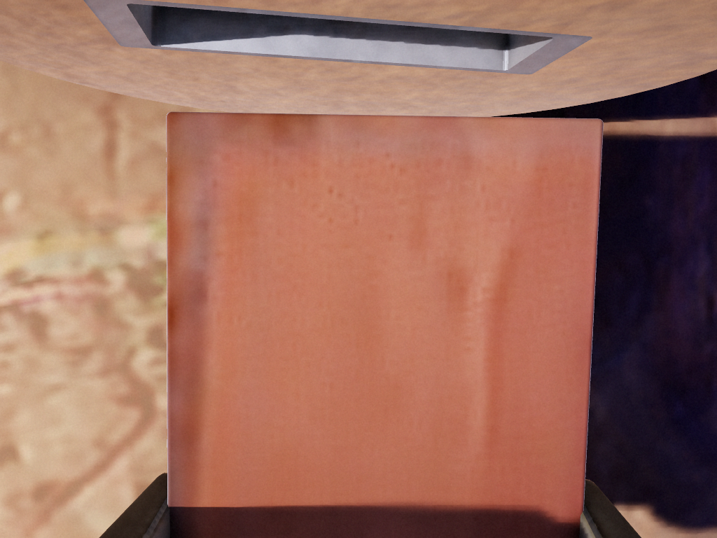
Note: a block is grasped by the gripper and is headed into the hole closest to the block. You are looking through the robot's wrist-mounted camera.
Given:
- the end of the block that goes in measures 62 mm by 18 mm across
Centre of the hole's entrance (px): (344, 41)
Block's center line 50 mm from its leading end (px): (375, 438)
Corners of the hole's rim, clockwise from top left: (125, 3), (556, 37), (506, 70), (152, 45)
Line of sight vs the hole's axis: 72°
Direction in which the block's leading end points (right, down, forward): [0.02, -1.00, -0.07]
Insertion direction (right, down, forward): [0.02, -1.00, -0.06]
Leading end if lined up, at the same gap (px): (342, 127)
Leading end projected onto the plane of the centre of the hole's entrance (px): (384, 35)
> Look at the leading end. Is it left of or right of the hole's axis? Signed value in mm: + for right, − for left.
6.2
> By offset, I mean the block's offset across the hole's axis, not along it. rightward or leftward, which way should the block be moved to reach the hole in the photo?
leftward
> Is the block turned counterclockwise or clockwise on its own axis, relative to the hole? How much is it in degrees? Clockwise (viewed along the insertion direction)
Counterclockwise, 10°
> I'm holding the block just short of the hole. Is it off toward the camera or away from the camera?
It's off toward the camera.
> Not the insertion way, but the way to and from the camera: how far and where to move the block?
3.4 mm farther from the camera
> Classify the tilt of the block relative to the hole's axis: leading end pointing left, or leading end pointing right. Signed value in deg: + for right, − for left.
0
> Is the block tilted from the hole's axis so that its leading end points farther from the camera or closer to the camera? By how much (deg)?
Closer, 1°
